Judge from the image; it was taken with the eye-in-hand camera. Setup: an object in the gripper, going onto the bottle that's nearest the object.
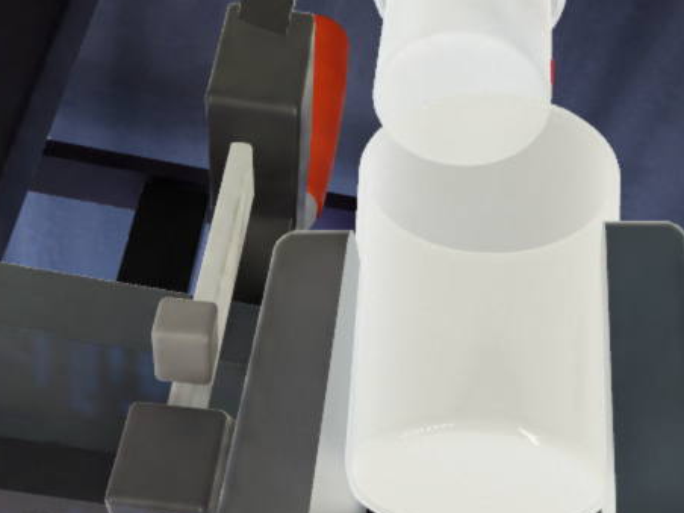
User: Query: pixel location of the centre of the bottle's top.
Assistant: [461, 106]
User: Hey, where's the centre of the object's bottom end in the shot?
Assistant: [488, 181]
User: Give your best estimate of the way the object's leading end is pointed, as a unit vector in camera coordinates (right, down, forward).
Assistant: [0.05, -0.83, 0.56]
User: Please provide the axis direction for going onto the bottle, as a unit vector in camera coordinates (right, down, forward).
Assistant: [0.05, -0.78, 0.63]
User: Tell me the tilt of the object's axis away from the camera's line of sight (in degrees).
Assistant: 51.0 degrees
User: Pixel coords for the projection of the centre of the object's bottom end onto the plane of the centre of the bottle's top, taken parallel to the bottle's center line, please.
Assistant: [490, 129]
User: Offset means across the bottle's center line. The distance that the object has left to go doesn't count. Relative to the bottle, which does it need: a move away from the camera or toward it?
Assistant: toward
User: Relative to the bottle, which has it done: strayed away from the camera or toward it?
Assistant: away
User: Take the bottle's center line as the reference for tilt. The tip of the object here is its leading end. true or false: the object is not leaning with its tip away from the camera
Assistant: true
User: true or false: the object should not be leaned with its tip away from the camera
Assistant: false
